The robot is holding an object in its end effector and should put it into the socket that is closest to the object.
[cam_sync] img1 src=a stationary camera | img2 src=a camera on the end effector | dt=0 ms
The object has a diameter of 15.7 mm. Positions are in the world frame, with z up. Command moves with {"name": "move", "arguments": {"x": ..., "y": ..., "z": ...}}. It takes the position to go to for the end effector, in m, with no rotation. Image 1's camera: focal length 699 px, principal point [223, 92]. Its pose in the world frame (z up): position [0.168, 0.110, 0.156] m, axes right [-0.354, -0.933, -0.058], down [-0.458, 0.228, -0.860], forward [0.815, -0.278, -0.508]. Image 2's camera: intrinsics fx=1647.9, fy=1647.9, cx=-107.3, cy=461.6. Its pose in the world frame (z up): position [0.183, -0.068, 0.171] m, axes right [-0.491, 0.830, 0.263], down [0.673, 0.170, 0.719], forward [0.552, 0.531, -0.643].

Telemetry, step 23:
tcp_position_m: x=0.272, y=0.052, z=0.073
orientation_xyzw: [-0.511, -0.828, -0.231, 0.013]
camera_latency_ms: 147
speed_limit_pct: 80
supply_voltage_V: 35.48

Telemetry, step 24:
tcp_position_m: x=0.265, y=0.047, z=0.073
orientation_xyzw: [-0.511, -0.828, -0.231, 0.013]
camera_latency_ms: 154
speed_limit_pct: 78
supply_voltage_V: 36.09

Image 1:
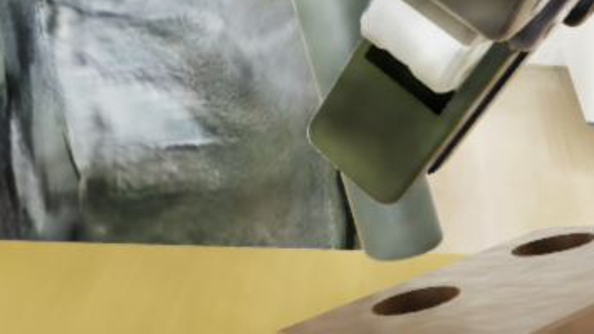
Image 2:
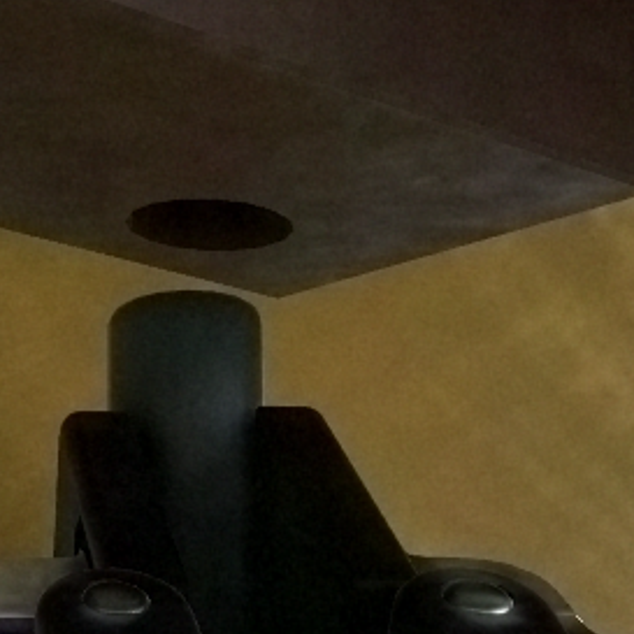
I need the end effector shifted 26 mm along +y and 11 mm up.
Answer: {"name": "move", "arguments": {"x": 0.265, "y": 0.073, "z": 0.084}}
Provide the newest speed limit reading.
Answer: 78%
